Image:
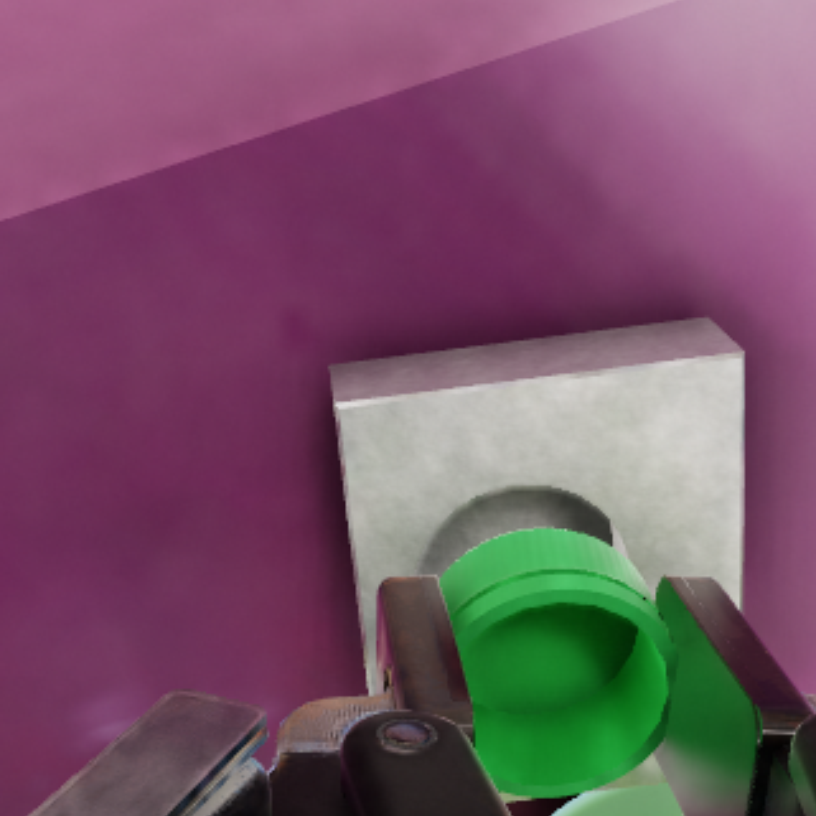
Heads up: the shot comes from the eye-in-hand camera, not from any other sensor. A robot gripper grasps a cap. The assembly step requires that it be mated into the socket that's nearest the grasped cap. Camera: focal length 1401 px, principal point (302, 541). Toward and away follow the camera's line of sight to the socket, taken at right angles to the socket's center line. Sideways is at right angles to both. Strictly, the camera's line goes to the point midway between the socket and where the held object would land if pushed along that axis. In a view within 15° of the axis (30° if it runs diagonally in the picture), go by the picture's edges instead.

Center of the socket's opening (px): (521, 584)
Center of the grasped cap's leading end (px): (532, 621)
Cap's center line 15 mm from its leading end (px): (553, 690)
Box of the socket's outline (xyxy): [413, 484, 629, 678]
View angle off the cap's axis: 34°
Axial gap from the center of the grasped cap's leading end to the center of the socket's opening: 18.2 mm
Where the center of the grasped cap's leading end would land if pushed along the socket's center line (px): (509, 560)
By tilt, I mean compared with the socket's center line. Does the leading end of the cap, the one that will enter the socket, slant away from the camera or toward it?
toward
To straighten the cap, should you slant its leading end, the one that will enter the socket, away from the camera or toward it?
away
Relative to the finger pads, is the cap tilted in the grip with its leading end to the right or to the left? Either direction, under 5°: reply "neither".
neither
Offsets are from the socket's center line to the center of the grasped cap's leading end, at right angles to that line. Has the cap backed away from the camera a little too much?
No
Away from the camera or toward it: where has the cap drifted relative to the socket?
Toward it
